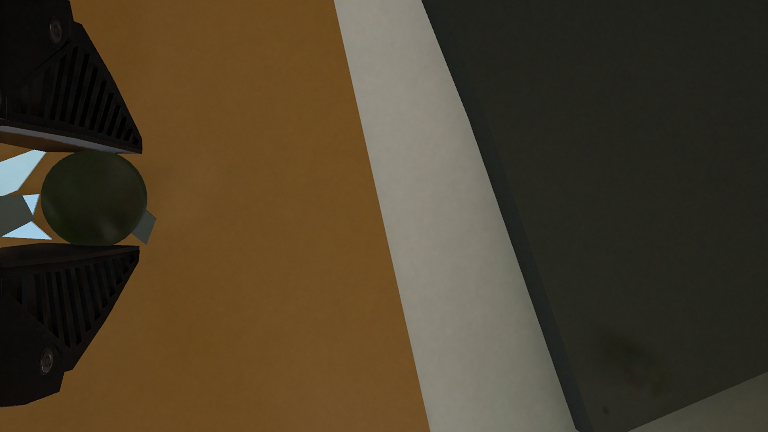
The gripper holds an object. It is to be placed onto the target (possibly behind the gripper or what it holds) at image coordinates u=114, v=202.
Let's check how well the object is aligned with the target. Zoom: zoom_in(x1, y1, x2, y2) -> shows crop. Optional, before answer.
zoom_in(10, 100, 190, 280)
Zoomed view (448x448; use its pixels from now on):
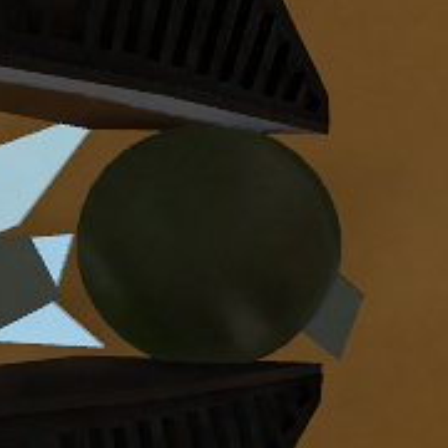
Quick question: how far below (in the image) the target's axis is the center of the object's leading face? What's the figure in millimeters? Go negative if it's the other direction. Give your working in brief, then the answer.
Leading end at [218, 242], target at [259, 254]
Gap along the axis ≈ 30.2 mm
Pushed straight on, it lands at [253, 235]
Its miss has a component of 19.2 px up in the image
Scale that way ≈ 8.02 px/mm
Offset = 19.2 / 8.02 = 2.4 mm
=> -2.4
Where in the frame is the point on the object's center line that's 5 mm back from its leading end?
[208, 247]
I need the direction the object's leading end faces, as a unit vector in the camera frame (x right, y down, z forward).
[-0.16, -0.13, 0.98]
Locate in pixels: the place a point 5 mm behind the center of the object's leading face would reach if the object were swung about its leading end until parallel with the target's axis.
[212, 243]
